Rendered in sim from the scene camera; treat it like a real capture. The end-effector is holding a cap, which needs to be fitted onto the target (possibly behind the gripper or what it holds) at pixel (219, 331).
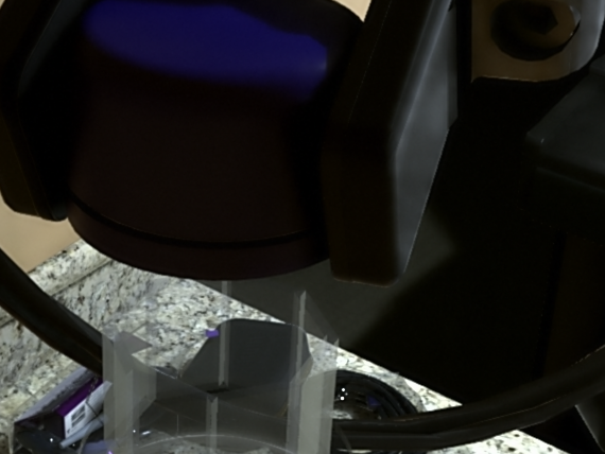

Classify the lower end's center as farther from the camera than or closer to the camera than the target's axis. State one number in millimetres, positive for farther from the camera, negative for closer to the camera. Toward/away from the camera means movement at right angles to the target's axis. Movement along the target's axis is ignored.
-1.9
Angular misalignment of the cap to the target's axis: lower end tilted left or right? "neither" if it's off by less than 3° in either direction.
neither
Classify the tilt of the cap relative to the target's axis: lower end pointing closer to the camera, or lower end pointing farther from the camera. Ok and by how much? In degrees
closer, 1°
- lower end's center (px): (216, 201)
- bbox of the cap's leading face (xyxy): [65, 135, 367, 281]
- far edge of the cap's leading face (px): (218, 135)
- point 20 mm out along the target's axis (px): (224, 169)
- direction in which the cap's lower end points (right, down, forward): [-0.02, 0.87, 0.49]
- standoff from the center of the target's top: 17.3 mm
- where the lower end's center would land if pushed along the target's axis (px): (212, 341)
